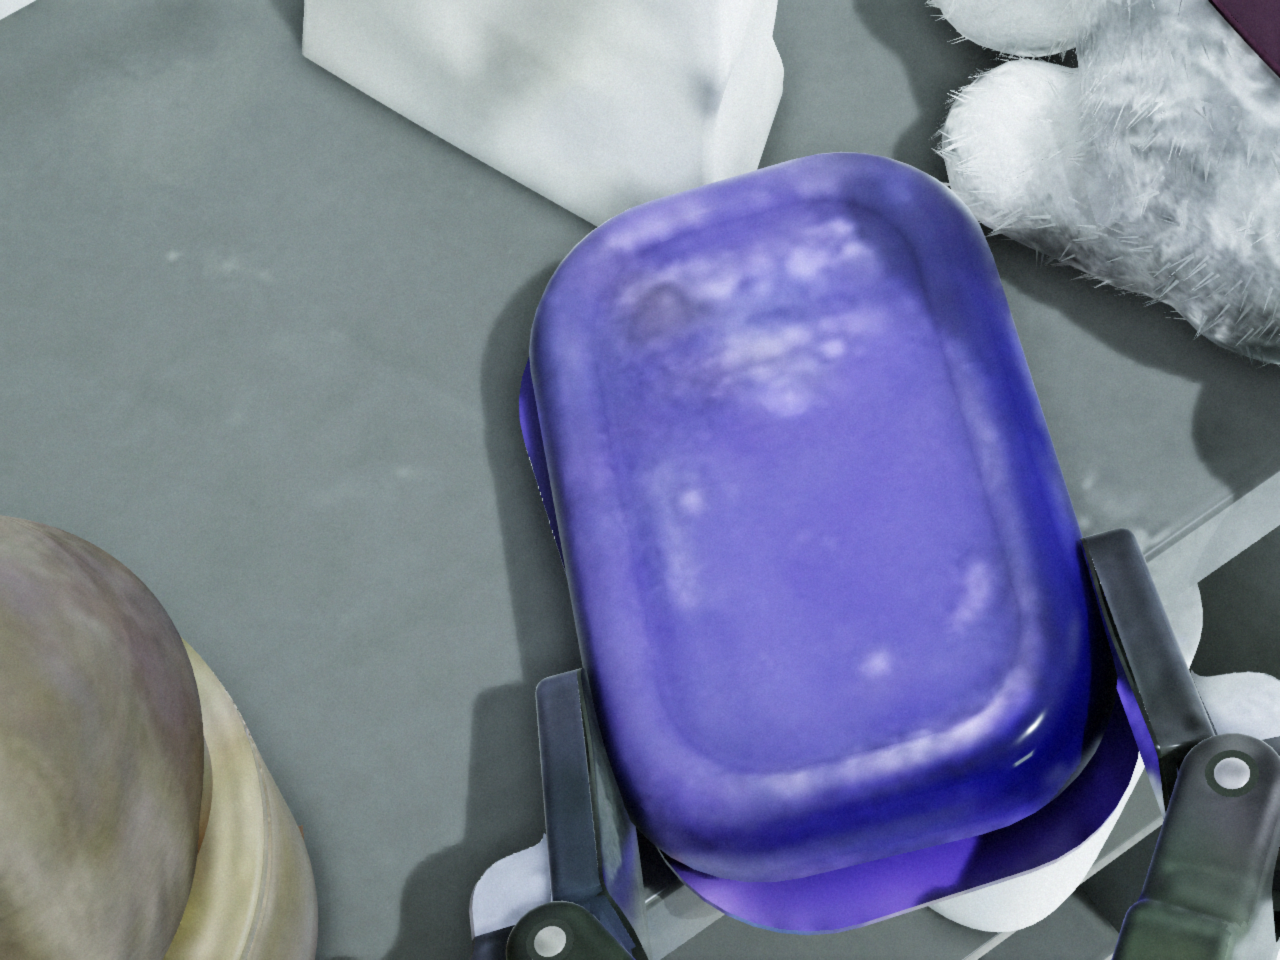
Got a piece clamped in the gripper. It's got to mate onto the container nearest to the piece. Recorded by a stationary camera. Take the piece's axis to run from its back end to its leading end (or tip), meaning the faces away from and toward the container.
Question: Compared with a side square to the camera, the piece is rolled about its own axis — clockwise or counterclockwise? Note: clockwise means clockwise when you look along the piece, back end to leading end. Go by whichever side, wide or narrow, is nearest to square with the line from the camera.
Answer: Clockwise

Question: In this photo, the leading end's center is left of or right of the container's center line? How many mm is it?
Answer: Left, 1.7 mm

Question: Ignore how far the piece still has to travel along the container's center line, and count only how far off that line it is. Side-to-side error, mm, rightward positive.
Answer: -1.7 mm

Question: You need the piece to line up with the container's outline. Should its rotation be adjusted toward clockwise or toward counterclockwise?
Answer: It should be adjusted toward counterclockwise.

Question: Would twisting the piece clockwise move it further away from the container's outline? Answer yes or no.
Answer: Yes

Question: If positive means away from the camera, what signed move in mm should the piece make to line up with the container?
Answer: -4.3 mm

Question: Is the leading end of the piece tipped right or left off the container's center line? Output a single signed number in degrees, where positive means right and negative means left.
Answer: +9.6

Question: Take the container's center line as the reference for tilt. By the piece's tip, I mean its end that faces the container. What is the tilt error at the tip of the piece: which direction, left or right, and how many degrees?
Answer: Right, 9.6°

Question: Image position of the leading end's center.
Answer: (803, 496)

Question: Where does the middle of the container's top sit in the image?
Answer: (814, 545)

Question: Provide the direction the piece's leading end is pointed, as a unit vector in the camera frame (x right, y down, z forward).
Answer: [0.24, 0.43, 0.87]

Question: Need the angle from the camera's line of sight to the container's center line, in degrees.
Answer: 24.0°

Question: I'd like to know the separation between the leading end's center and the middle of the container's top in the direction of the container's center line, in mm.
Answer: 7.7 mm

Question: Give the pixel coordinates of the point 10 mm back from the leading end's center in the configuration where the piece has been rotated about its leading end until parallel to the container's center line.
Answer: (803, 465)

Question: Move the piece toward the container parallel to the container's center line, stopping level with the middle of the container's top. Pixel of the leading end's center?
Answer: (803, 518)
